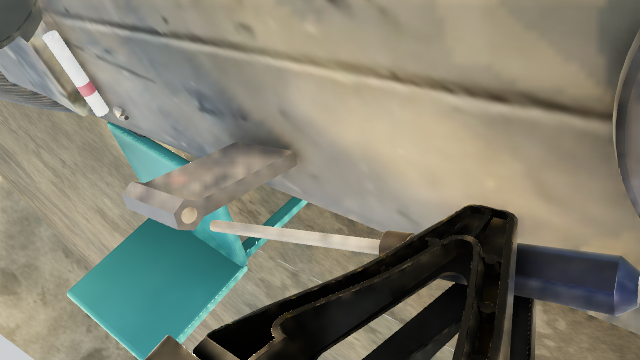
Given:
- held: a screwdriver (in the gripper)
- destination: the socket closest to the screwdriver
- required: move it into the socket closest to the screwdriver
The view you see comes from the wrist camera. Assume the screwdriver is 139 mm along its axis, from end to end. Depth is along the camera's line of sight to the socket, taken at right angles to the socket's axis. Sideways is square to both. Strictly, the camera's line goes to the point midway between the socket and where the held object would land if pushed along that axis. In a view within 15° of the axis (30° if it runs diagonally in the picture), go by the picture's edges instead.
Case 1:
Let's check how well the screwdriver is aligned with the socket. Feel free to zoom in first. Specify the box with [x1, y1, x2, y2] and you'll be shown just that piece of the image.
[150, 170, 290, 310]
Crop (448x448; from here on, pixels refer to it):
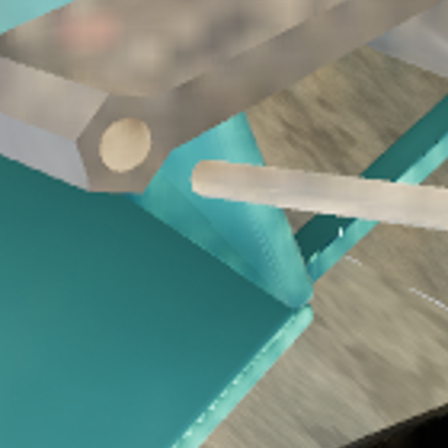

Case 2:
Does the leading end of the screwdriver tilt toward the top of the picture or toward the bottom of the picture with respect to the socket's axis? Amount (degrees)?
Down, 8°

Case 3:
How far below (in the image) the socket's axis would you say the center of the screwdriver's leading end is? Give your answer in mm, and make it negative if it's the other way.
0.4

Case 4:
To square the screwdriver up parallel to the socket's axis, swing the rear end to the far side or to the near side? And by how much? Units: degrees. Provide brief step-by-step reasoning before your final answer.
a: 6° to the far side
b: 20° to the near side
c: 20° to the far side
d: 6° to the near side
Leading end at (203, 177)
30 mm back along its center line: (389, 205)
If it were straight, that would be at (359, 236)
The difference has a component of 20.4 px to the far side
At about 6.83 px/mm, that's 20.4 / 6.83 = 3.0 mm
Its rear end leans asin(3.0 / 30) = 6° that way, so its leading end points to the near side
Answer: d

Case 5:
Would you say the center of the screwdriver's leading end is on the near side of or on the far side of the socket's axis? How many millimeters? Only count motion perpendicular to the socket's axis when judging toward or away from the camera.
Far side, 10.0 mm
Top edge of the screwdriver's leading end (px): (208, 159)
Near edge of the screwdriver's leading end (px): (190, 172)
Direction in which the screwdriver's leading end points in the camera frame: [-0.81, -0.05, 0.59]
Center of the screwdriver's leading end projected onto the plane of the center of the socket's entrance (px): (190, 172)
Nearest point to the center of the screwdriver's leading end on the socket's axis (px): (138, 149)
